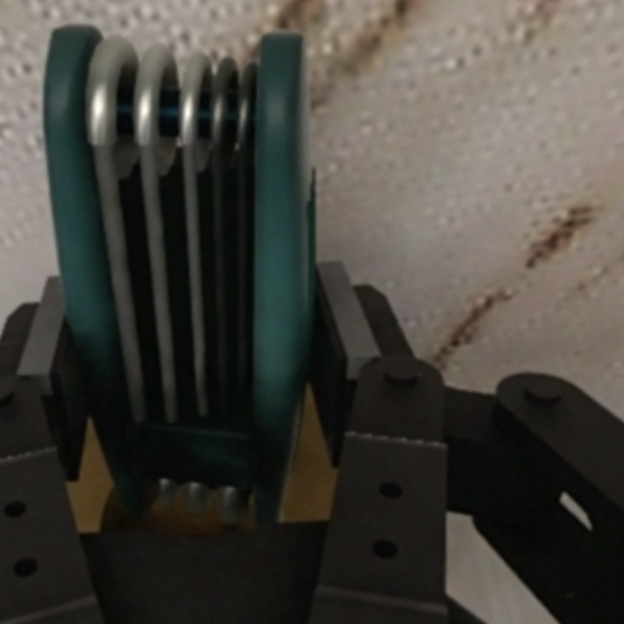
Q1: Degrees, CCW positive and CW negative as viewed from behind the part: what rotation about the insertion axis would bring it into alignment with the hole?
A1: 8°
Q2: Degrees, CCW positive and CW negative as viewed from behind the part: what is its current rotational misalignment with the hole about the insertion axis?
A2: -8°
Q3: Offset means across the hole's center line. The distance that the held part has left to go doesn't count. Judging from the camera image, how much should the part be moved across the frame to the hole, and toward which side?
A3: 4.4 mm toward the left
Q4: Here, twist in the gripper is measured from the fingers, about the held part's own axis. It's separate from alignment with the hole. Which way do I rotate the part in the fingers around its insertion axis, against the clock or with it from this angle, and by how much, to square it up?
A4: Against the clock, 12°
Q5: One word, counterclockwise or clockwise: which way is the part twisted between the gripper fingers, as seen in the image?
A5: clockwise
